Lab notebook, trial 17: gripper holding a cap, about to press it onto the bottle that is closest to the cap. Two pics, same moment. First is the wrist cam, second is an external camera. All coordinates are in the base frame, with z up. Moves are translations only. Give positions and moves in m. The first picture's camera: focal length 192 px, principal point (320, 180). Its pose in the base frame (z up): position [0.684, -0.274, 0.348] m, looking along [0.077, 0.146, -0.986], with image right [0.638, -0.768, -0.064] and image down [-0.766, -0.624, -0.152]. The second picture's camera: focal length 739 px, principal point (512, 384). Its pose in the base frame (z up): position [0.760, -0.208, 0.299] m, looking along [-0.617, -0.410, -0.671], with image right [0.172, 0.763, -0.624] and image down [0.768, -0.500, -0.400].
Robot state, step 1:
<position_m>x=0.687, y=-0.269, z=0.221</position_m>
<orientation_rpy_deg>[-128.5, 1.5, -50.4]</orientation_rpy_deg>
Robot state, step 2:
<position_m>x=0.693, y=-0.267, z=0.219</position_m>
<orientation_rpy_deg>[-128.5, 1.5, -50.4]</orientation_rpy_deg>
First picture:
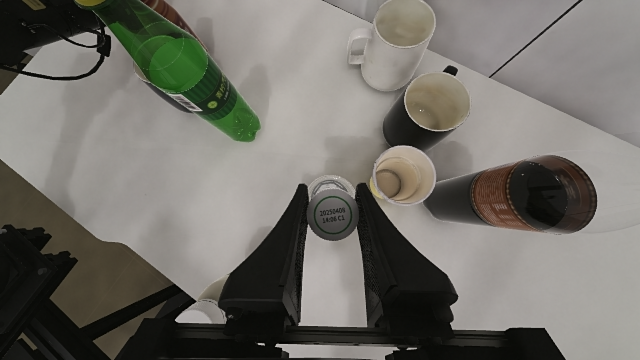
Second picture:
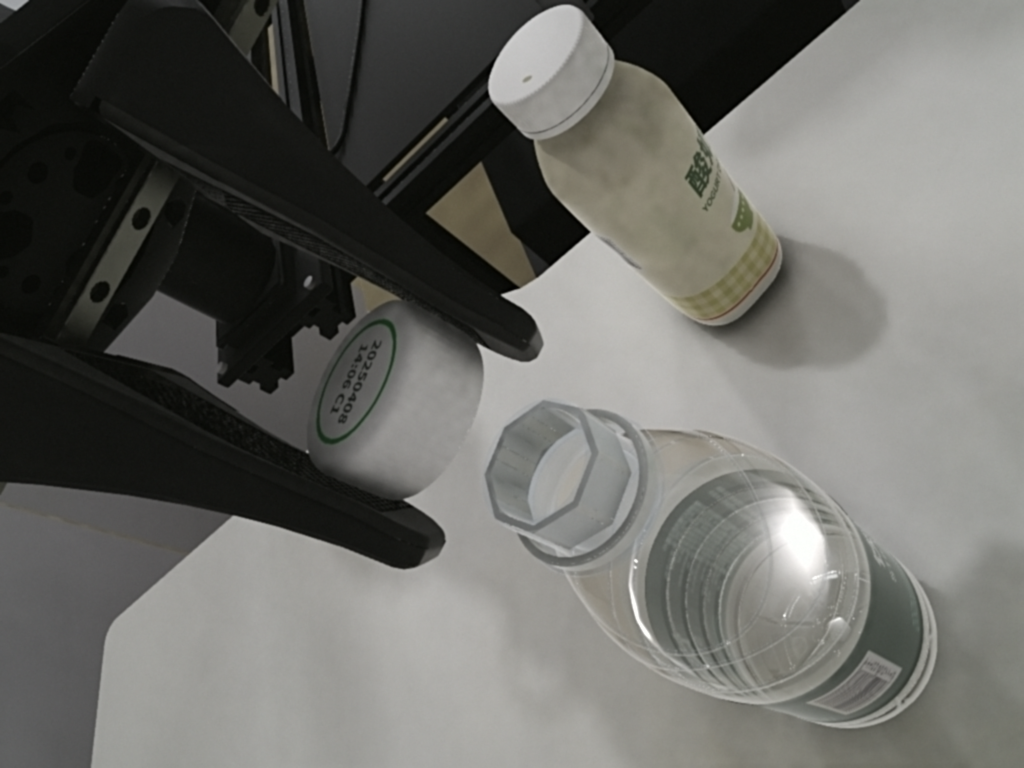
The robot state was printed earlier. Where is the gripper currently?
x=0.693, y=-0.267, z=0.219
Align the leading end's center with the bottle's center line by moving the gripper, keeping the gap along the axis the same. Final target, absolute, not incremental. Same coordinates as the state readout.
x=0.700, y=-0.259, z=0.219
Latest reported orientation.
[-128.5, 1.5, -50.4]
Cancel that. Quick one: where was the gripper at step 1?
x=0.687, y=-0.269, z=0.221
